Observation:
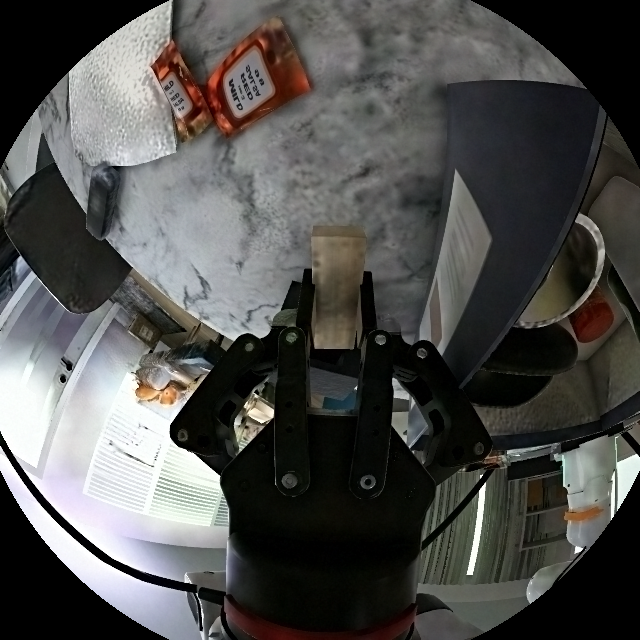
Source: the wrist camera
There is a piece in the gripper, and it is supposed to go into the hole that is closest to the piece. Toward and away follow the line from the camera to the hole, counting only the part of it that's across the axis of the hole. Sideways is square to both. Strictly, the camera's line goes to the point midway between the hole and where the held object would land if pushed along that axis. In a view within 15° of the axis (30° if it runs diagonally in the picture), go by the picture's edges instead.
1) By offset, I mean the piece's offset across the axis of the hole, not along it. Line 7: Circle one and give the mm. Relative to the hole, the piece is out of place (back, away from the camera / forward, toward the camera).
Forward, toward the camera, 6.1 mm

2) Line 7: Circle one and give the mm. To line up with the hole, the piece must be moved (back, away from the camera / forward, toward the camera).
Back, away from the camera, 6.1 mm

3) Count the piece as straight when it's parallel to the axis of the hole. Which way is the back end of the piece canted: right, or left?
It's canted left.

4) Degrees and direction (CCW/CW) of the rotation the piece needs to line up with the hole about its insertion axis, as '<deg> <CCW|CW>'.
9 CW

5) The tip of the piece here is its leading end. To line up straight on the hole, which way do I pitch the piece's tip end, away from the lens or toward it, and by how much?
Away from the lens, 8°

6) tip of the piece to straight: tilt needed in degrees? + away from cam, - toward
+8°

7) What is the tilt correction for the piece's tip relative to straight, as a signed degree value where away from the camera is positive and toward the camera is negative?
+8°
